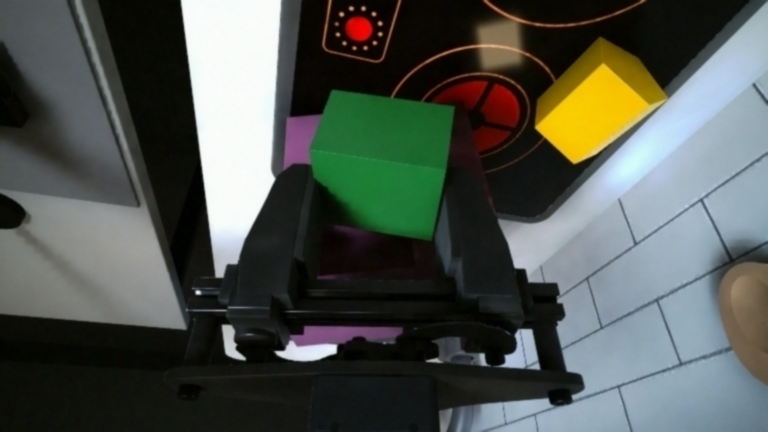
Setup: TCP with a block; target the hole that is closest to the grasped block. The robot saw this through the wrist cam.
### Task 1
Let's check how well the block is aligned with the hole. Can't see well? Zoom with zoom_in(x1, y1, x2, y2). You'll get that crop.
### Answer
zoom_in(210, 10, 510, 310)
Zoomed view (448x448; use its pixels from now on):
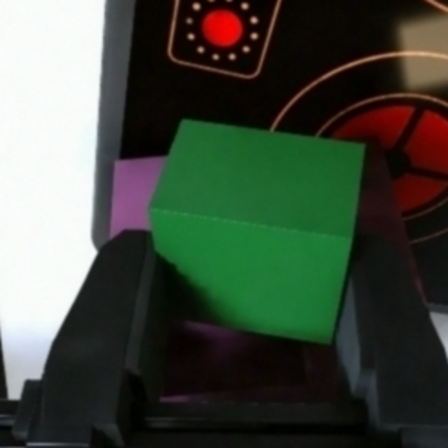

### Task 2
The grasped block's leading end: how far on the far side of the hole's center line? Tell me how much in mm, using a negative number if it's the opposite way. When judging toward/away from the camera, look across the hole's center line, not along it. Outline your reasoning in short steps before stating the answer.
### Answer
Leading end at [258, 286], hole at [227, 341]
Gap along the axis ≈ 24.9 mm
Pushed straight in, it lands at [263, 341]
Its miss has a component of 4.7 px towards the camera
Scale that way ≈ 3.11 px/mm
Offset = 4.7 / 3.11 = 1.5 mm
Answer: -1.5

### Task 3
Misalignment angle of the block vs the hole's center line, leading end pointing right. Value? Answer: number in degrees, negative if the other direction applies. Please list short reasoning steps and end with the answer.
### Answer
Leading end at [258, 286]
30 mm back along its center line: [260, 198]
If it were straight, that would be at [250, 198]
The difference has a component of 9.9 px right
At about 4.93 px/mm, that's 9.9 / 4.93 = 2.0 mm
Its tail end leans asin(2.0 / 30) = 4° that way, so its leading end points left
Answer: -4

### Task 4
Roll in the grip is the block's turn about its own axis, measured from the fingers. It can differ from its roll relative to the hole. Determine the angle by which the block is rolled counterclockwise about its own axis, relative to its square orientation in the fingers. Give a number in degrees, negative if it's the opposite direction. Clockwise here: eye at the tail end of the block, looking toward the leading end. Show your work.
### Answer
Across its leading end, its midline runs from [181, 274] to [337, 299]
Square in the fingers, that would run from [178, 285] to [337, 287]
So it's rolled about 10° clockwise
Answer: -10

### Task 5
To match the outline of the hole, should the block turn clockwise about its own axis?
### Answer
no

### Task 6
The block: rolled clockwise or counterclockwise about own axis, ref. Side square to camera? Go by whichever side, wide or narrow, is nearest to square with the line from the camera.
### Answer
clockwise

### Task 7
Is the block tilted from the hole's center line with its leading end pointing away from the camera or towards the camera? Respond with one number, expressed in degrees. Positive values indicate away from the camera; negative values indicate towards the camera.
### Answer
1
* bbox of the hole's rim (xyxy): [148, 288, 313, 398]
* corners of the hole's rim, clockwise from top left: [150, 303], [299, 288], [313, 382], [148, 398]
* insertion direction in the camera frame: [0.05, 0.57, 0.82]
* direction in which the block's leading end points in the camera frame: [-0.02, 0.57, 0.82]
